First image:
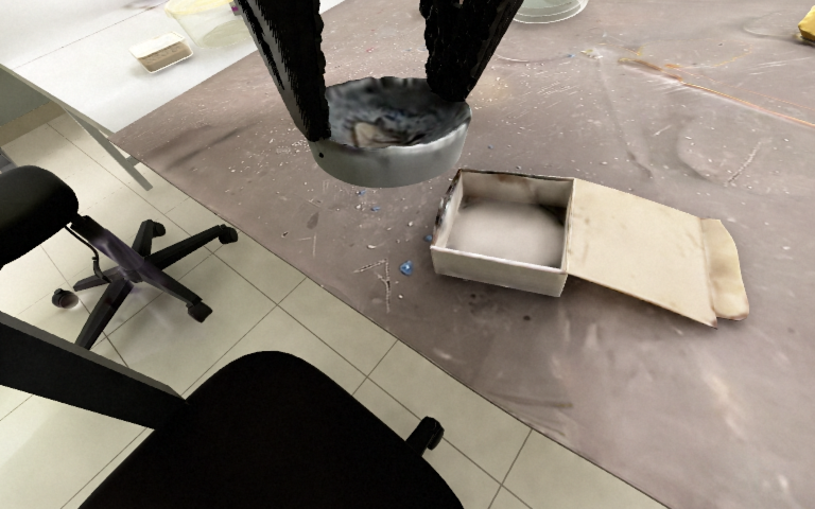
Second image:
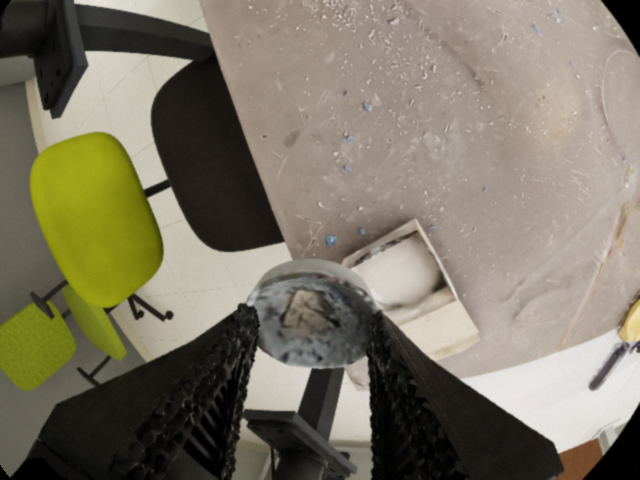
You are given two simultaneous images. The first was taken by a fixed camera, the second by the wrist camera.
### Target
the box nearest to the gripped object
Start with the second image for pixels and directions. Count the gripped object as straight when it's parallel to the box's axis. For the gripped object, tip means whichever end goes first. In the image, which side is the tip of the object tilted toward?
Left
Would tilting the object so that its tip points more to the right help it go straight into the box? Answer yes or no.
yes
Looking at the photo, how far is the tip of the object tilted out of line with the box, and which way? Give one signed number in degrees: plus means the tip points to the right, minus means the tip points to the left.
-11°
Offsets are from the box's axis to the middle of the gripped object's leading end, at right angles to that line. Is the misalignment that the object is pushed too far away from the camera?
No
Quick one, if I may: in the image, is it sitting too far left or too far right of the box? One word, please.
left
